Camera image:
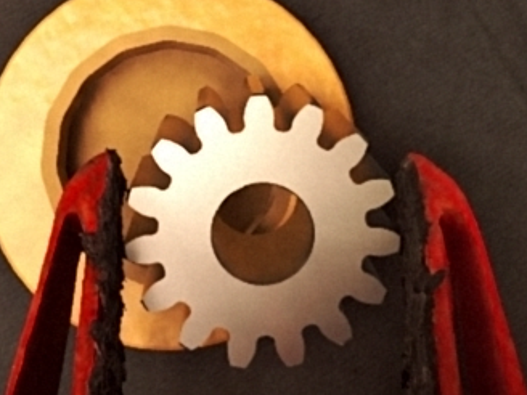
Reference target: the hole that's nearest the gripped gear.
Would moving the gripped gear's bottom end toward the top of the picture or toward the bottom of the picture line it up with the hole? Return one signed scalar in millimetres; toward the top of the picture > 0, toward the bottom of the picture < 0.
+7.5

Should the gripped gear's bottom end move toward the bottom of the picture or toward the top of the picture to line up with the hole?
up

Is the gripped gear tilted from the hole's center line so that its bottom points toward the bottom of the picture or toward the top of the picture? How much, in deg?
13.0° up

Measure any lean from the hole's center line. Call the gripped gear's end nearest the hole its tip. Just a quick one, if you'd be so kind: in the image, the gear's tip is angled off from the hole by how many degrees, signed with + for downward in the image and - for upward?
-13.0°
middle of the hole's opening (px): [170, 152]
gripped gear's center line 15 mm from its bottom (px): [258, 215]
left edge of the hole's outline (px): [55, 152]
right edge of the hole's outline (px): [283, 152]
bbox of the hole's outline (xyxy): [56, 41, 282, 269]
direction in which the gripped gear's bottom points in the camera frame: [-0.01, -0.04, 1.00]
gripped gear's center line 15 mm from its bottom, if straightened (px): [260, 194]
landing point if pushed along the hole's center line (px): [251, 192]
